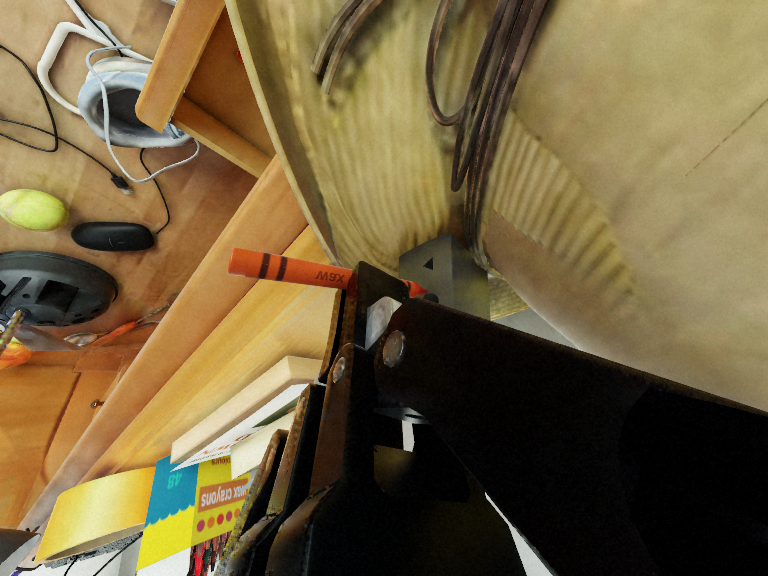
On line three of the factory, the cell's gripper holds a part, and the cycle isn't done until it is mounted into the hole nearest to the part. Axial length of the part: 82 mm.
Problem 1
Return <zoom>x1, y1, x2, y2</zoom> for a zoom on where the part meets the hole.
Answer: <zoom>360, 250, 460, 350</zoom>
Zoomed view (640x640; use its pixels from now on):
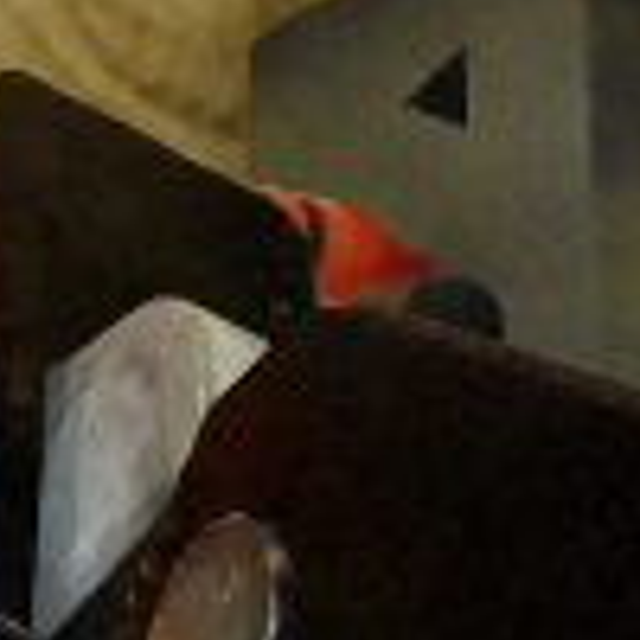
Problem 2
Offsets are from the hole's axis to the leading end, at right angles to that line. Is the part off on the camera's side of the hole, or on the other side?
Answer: the other side
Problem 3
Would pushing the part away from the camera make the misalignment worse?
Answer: Yes
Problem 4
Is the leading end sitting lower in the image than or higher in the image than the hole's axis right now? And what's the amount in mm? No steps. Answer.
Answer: 4.2 mm higher
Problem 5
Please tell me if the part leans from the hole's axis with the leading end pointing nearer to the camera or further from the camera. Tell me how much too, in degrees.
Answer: 2 degrees further
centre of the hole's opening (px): [447, 331]
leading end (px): [422, 268]
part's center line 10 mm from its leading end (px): [335, 254]
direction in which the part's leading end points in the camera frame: [0.74, 0.11, 0.67]
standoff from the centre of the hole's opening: 1.5 mm
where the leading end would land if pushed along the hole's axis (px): [434, 271]
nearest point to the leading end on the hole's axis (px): [435, 328]
